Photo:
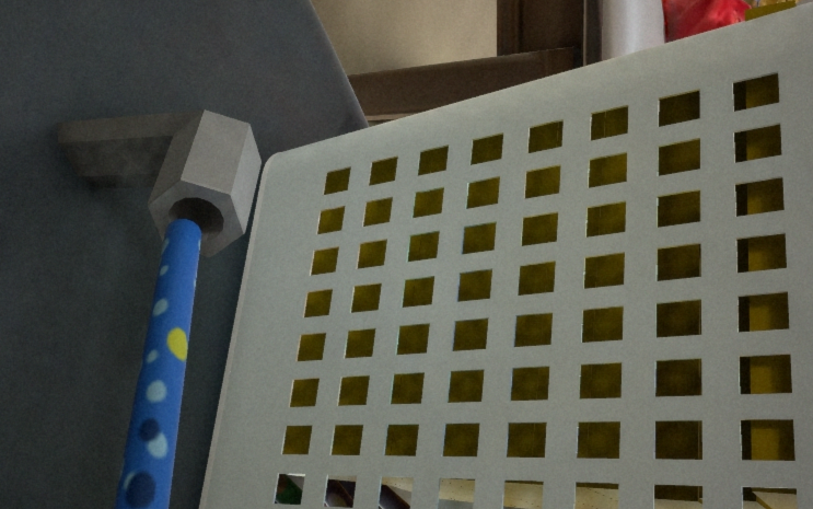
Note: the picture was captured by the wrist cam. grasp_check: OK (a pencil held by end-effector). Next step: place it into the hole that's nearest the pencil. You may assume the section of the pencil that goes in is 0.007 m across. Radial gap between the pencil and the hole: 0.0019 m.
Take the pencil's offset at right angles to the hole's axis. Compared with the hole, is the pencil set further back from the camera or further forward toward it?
Further back
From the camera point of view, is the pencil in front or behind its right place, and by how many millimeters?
Behind, 2.0 mm
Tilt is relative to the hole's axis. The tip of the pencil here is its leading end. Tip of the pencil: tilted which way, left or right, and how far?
5° to the left
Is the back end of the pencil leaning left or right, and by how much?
Right, 5°
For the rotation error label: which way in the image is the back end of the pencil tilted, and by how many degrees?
Right, 5°
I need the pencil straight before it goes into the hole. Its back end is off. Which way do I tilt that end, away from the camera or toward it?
Away from the camera.
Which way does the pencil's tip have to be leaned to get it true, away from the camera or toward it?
Toward
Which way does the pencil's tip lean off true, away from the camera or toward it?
Away
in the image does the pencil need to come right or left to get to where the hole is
right
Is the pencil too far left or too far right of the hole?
left
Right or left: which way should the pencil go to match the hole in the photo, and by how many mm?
Right, 1.5 mm
